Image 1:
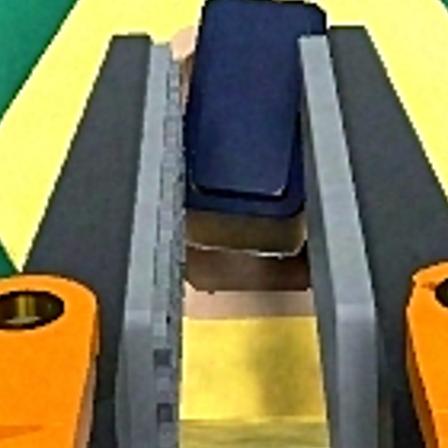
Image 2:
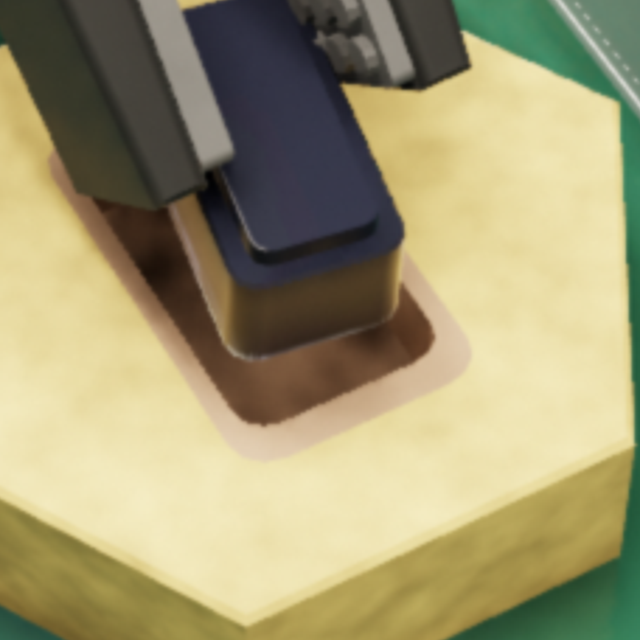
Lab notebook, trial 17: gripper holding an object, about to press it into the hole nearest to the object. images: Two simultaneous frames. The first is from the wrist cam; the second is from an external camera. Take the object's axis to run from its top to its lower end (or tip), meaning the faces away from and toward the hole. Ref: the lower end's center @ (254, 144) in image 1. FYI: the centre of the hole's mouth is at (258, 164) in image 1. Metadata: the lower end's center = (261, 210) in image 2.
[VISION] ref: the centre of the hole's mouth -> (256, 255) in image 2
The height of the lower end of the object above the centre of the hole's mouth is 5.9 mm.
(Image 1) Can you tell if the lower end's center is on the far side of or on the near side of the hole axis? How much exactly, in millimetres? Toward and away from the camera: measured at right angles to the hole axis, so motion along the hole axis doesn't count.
0 mm

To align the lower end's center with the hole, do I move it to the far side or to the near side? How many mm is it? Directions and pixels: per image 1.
0 mm
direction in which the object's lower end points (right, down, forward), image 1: [0.04, 0.52, 0.85]
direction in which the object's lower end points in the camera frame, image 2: [-0.05, 0.62, 0.79]
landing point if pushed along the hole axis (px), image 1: (255, 163)
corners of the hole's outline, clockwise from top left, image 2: (70, 166), (263, 86), (448, 347), (249, 436)
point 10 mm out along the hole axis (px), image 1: (256, 132)

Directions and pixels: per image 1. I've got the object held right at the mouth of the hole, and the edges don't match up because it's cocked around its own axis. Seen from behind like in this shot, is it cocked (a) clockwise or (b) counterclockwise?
a

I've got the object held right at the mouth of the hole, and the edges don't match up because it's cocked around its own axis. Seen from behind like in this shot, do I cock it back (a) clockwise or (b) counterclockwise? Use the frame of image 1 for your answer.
b

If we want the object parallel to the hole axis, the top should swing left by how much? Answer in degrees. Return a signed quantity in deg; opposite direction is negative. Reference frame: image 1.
0.9
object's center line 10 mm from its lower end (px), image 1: (252, 104)
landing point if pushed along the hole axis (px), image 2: (260, 255)

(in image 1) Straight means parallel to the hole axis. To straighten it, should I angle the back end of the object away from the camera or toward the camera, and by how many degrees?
Toward the camera, 4.5 degrees

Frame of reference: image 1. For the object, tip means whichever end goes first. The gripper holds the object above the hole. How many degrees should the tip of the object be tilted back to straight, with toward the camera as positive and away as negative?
-4.5°

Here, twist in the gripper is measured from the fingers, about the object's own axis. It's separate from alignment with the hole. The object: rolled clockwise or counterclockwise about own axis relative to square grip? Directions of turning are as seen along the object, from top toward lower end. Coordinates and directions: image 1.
clockwise
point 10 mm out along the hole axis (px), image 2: (257, 179)
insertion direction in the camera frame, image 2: [-0.03, 0.67, 0.74]

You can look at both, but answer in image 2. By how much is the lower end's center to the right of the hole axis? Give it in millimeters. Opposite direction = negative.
0
